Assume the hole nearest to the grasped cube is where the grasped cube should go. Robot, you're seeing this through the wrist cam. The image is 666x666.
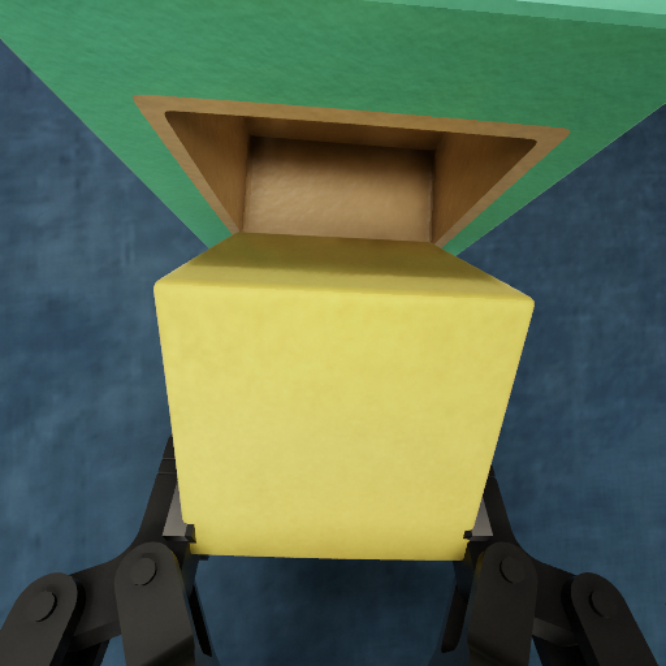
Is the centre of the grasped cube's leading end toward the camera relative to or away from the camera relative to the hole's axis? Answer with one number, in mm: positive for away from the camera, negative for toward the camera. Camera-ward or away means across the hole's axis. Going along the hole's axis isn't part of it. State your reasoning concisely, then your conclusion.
Leading end at [339, 254], hole at [342, 202]
Gap along the axis ≈ 16.1 mm
Pushed straight in, it lands at [342, 194]
Its miss has a component of 7.3 px toward the camera
Scale that way ≈ 1.51 px/mm
Offset = 7.3 / 1.51 = 4.8 mm
=> -4.8

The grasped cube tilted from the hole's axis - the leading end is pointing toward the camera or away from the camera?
Toward

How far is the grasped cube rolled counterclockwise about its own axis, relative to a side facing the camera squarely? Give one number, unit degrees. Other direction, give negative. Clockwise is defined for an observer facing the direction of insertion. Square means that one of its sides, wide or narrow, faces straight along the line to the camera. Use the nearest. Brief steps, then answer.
Across its leading end, its midline runs from [203, 247] to [468, 260]
Square to the camera, that would run from [206, 246] to [471, 262]
So it's rolled about 4° clockwise
=> -4

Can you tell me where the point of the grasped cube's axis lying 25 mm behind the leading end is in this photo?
[333, 341]

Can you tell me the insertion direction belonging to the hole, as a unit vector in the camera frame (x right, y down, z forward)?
[0.06, -1.00, 0.06]

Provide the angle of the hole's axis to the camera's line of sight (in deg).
68

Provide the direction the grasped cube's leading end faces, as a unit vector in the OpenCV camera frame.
[0.06, -0.93, -0.36]

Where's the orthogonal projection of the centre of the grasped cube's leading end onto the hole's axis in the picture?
[338, 258]

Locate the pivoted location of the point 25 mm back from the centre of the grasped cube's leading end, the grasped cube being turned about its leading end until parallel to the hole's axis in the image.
[333, 349]

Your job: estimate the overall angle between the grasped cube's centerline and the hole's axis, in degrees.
25
